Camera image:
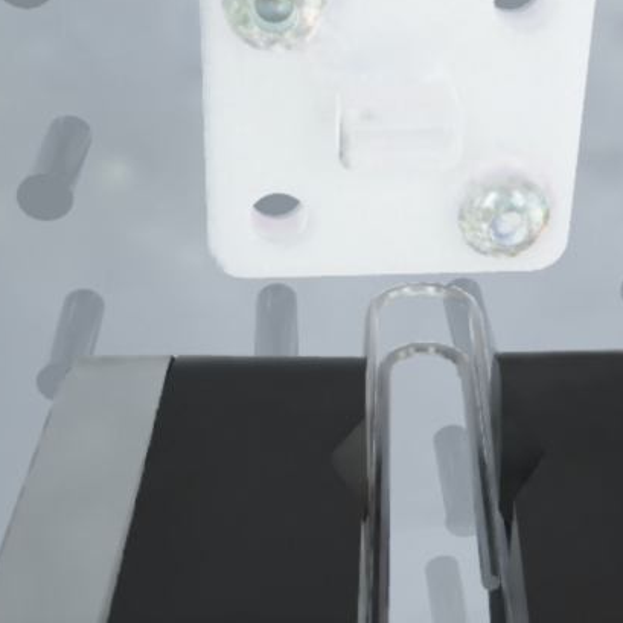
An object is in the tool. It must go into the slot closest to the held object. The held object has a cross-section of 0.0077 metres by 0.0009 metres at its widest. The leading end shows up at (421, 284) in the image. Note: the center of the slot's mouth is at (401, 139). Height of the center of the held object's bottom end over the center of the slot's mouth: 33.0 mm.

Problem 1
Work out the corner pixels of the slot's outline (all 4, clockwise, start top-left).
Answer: (353, 130), (450, 128), (449, 149), (352, 150)
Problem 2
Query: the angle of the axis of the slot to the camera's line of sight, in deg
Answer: 28°
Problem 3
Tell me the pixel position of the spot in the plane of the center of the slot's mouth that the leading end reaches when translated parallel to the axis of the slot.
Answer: (381, 87)
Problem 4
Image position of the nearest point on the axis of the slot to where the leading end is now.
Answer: (448, 351)
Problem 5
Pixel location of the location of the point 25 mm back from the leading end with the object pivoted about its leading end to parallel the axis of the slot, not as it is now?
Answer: (483, 585)
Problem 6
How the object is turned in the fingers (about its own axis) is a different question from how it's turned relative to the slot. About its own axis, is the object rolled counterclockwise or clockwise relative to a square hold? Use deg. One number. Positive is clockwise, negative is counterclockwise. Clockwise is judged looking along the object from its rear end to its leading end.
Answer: 0
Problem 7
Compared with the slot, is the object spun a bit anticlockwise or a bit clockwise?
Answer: anticlockwise
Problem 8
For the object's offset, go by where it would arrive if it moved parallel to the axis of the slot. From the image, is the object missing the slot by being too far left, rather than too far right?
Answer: Yes
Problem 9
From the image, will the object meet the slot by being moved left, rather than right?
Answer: No
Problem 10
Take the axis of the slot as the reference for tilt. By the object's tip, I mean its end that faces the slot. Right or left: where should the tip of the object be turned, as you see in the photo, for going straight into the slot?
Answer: left
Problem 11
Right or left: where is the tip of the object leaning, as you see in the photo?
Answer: right
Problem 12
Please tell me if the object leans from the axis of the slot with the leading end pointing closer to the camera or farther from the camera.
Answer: Farther
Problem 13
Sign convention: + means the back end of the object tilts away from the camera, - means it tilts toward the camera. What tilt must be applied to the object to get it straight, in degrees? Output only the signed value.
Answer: +7
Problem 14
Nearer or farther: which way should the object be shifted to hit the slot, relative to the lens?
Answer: Farther
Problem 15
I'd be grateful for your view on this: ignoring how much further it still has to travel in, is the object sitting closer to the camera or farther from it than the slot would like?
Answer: closer
